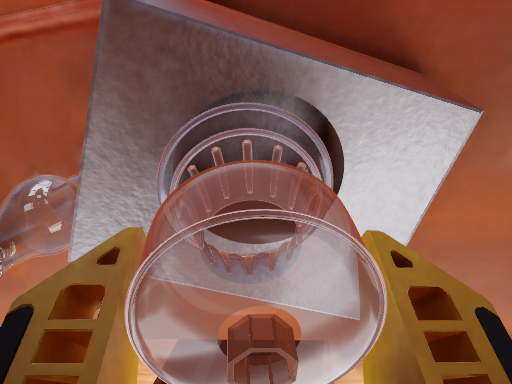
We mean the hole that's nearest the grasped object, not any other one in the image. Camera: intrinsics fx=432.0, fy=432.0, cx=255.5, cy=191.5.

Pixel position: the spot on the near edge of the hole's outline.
(251, 89)
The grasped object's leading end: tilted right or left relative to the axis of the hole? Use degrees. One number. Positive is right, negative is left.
-0.7
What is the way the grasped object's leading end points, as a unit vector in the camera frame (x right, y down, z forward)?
[-0.06, -0.49, 0.87]
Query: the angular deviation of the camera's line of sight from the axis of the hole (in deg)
26.4°
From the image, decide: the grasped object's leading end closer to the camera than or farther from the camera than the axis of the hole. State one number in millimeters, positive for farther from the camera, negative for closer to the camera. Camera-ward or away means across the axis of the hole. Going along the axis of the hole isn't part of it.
0.7
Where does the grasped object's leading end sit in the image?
(245, 185)
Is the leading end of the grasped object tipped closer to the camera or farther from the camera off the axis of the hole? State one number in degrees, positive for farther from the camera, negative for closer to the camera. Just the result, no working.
-0.8
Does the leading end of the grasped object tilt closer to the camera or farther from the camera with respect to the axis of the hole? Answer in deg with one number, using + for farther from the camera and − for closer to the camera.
-0.8
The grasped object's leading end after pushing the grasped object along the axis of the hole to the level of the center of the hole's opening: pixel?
(245, 176)
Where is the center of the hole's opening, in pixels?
(259, 173)
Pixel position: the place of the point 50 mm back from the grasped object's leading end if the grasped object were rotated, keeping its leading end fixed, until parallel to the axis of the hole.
(250, 260)
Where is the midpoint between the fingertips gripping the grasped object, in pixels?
(253, 234)
